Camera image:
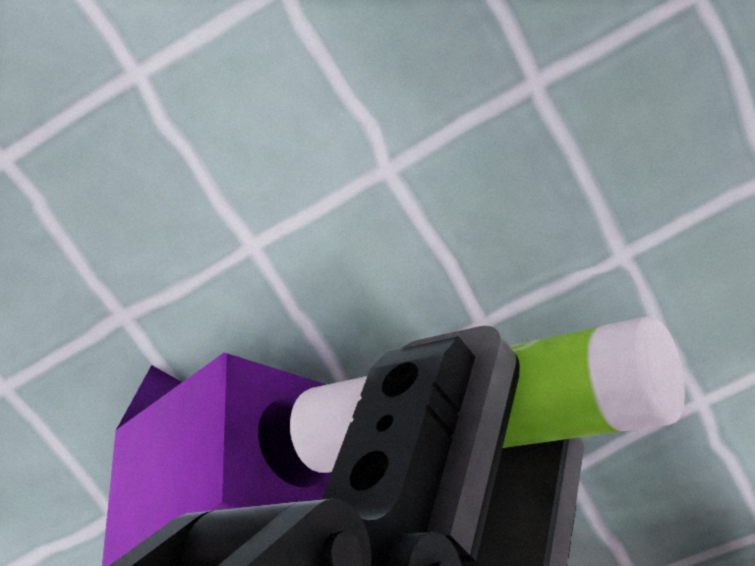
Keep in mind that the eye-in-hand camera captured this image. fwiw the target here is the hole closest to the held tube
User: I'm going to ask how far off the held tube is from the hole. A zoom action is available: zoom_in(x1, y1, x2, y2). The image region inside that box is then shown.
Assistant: zoom_in(110, 150, 510, 550)
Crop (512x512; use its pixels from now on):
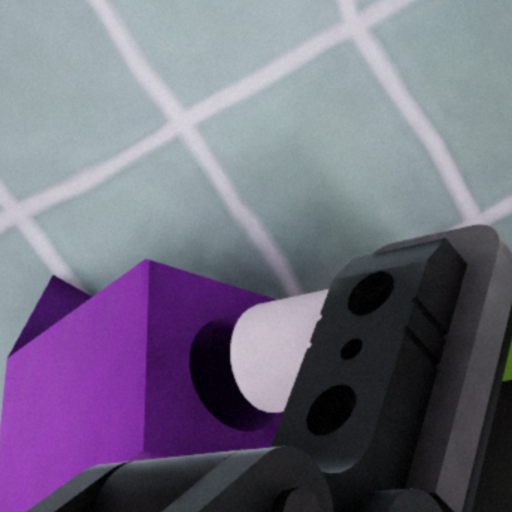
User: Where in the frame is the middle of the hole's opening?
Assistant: [238, 373]
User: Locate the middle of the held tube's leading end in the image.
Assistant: [264, 358]
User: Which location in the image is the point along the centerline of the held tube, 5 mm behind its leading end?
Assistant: [289, 354]
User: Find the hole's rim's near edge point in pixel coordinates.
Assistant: [198, 396]
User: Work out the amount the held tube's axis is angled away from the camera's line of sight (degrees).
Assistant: 49 degrees
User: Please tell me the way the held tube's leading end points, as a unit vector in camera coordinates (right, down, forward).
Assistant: [-0.78, 0.23, 0.58]
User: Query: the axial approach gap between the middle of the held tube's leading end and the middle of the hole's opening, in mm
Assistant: 6.7 mm
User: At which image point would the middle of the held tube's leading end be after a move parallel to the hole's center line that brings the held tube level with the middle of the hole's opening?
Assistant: [238, 373]
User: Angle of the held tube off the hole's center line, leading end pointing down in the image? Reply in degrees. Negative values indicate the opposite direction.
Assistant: -14
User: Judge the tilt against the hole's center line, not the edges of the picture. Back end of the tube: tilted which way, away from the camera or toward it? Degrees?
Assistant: Away from the camera, 3°
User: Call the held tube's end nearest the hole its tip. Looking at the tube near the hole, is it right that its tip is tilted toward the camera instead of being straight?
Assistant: Yes
